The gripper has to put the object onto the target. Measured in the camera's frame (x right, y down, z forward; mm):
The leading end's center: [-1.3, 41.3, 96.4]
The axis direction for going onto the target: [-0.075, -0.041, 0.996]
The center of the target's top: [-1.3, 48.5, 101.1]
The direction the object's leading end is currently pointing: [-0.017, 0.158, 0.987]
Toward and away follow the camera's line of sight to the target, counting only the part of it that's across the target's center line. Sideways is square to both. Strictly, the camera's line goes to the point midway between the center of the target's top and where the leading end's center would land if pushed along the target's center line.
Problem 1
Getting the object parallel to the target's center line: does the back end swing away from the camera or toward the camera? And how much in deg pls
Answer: away, 11.7 degrees
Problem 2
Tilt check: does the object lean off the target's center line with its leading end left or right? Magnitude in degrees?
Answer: right, 1.8 degrees
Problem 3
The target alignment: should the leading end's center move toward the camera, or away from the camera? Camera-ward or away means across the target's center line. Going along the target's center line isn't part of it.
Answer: away
